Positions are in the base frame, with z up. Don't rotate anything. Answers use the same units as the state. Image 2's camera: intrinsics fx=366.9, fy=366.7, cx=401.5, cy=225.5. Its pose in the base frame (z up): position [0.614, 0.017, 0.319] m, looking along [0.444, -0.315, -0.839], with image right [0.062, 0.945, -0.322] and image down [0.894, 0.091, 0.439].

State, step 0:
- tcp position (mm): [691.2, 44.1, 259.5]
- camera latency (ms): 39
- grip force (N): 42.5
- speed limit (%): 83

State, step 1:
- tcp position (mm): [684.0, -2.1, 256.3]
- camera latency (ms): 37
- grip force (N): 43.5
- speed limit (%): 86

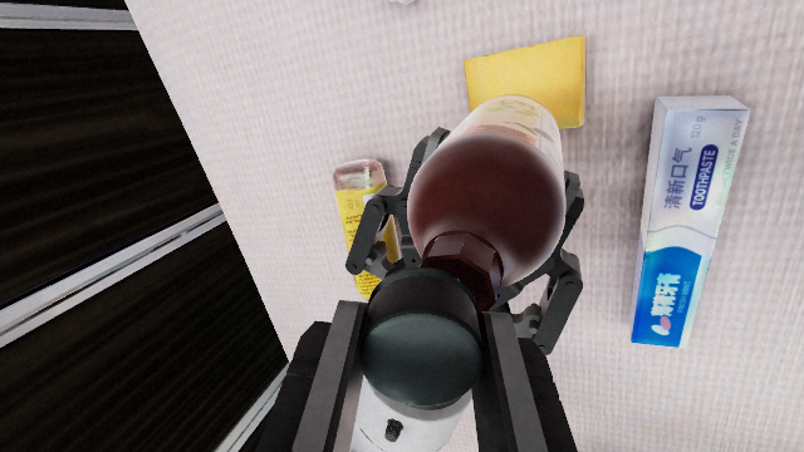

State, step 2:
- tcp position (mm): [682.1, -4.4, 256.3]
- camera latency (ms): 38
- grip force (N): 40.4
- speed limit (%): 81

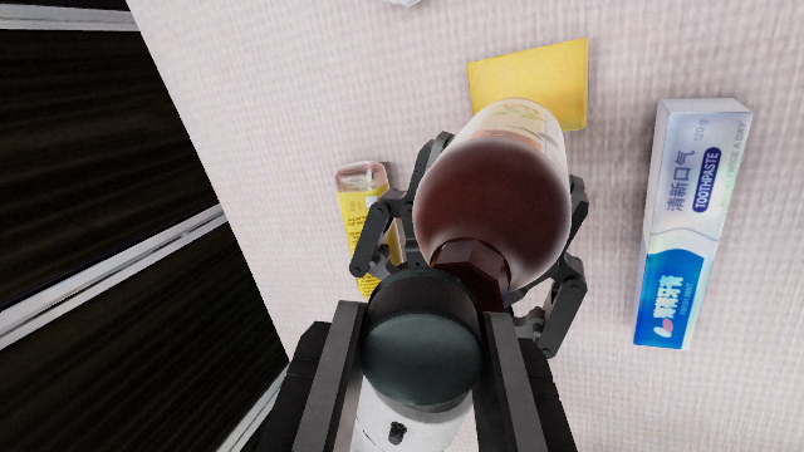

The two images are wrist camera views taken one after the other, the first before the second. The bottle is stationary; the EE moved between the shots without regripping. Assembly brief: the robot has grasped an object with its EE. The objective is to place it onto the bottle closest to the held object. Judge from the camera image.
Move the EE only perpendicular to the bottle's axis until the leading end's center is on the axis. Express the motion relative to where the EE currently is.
[-1.6, 9.0, 0.0]

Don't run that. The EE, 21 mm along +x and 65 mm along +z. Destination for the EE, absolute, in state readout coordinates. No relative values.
[703.1, -4.4, 321.3]
